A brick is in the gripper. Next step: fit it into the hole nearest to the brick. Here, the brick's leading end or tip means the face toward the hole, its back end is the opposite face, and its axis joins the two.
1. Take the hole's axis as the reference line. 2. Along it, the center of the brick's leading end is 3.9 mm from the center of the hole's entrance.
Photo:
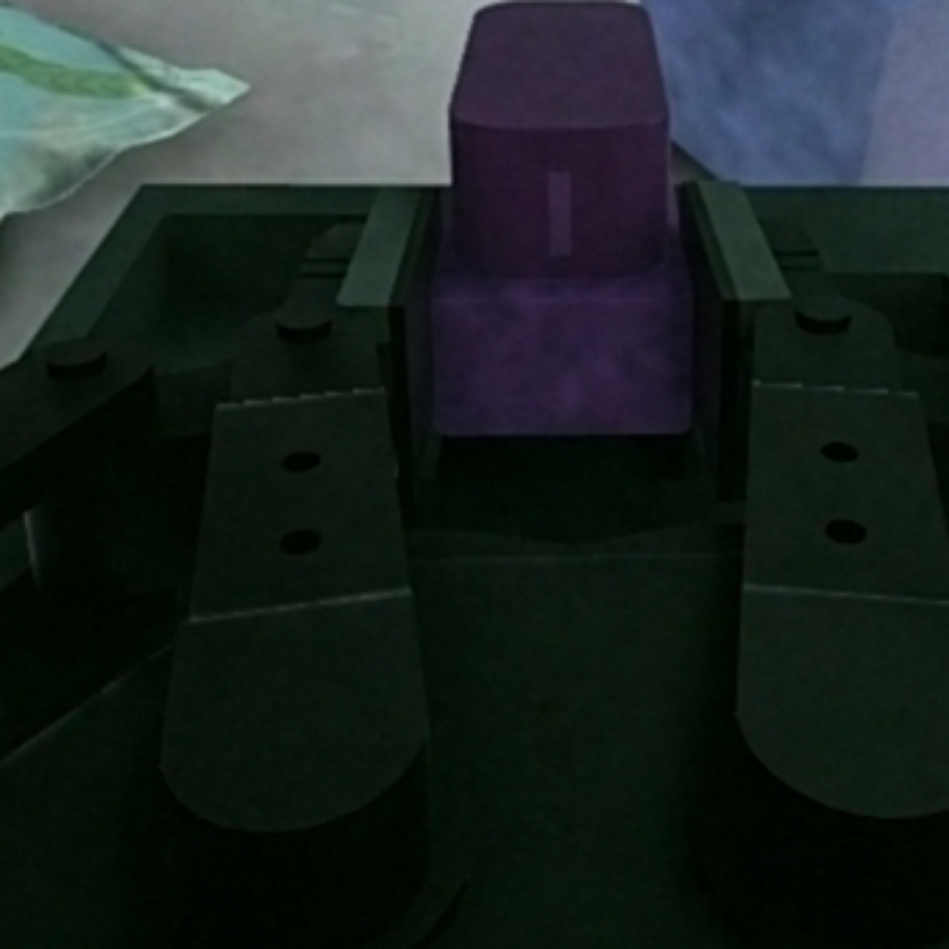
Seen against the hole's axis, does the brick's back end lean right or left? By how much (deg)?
0°
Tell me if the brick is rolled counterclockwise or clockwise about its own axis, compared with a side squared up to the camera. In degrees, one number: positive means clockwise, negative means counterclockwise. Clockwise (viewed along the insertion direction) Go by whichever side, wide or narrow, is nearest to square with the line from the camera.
1
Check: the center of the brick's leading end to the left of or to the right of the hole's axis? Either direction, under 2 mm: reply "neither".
neither
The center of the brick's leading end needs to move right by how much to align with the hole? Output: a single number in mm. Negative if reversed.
-0.3
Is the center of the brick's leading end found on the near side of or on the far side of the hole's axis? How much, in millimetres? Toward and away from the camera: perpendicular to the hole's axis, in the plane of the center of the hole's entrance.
Near side, 1.8 mm
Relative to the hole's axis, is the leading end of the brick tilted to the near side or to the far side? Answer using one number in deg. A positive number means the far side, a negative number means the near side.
-4
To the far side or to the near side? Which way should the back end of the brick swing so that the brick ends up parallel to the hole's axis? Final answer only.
Near side
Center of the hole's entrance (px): (561, 325)
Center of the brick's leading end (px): (563, 308)
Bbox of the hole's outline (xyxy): [409, 214, 703, 479]
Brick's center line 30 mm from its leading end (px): (561, 103)
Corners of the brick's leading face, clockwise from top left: (472, 216), (658, 215), (691, 434), (432, 436)
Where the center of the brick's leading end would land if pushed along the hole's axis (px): (564, 332)
